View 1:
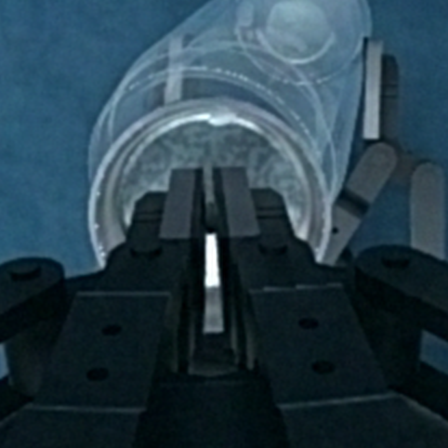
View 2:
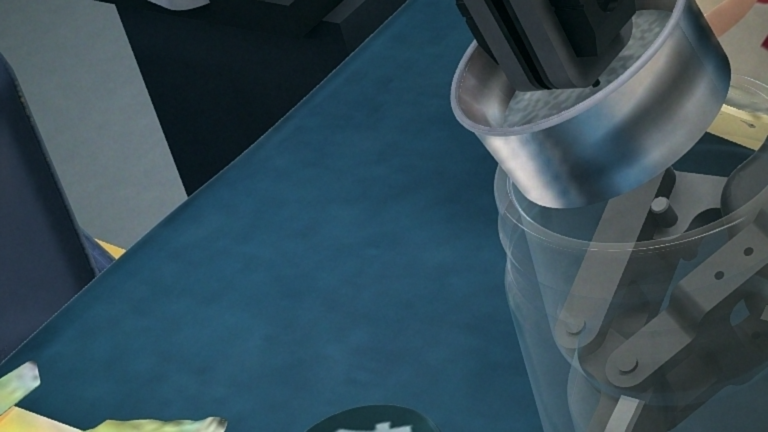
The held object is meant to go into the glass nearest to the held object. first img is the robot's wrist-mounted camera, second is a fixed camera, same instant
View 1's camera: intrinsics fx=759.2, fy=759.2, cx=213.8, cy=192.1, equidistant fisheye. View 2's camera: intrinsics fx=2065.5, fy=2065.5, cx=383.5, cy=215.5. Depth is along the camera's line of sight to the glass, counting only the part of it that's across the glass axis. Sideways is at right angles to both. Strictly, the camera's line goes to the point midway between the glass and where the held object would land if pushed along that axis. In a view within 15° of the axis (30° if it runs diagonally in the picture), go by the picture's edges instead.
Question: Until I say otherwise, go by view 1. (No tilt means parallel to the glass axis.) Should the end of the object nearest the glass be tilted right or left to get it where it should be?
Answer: right

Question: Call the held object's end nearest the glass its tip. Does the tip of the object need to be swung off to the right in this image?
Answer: Yes.

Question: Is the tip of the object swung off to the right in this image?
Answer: No.

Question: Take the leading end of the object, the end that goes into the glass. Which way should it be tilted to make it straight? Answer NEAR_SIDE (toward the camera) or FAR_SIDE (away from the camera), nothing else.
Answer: NEAR_SIDE

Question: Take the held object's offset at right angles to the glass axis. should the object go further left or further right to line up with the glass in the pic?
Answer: further left

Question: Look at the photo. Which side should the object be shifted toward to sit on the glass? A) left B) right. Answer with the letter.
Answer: A

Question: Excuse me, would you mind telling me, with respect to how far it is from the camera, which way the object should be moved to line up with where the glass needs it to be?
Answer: Farther from the camera
